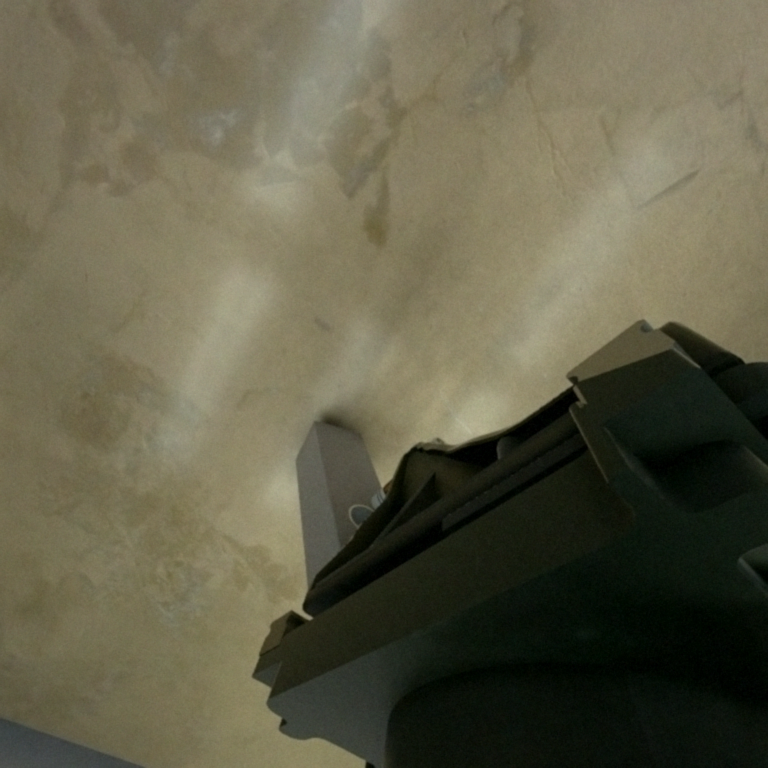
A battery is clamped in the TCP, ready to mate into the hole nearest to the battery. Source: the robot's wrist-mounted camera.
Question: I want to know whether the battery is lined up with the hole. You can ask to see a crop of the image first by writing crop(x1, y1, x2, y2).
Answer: crop(320, 450, 420, 550)
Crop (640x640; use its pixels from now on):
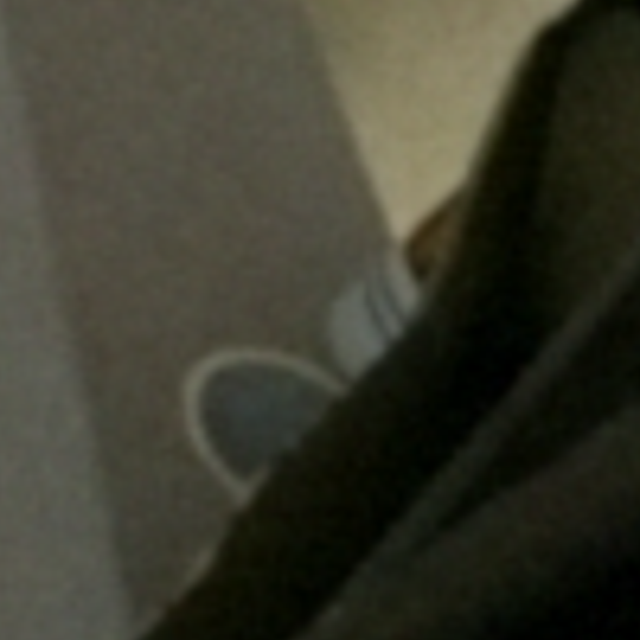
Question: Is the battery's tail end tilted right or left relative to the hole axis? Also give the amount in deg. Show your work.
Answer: Leading end at [380, 364]
10 mm back along its center line: [472, 276]
If it were straight, that would be at [443, 257]
The difference has a component of 34.3 px right
At about 14.5 px/mm, that's 34.3 / 14.5 = 2.4 mm
Its tail end leans asin(2.4 / 10) = 14° that way, so its leading end points left
=> 14° right
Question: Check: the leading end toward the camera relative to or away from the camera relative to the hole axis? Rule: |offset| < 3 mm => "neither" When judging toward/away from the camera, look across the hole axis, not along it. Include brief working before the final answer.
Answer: Leading end at [380, 364], hole at [291, 437]
Gap along the axis ≈ 4.7 mm
Pushed straight in, it lands at [350, 413]
Its miss has a component of 53.0 px away from the camera
Scale that way ≈ 8.7 px/mm
Offset = 53.0 / 8.7 = 6.1 mm
=> Away
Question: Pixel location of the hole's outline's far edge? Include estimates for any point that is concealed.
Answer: [324, 383]
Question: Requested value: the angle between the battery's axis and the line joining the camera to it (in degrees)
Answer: 60
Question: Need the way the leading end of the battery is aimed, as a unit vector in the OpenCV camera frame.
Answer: [-0.65, 0.71, 0.27]
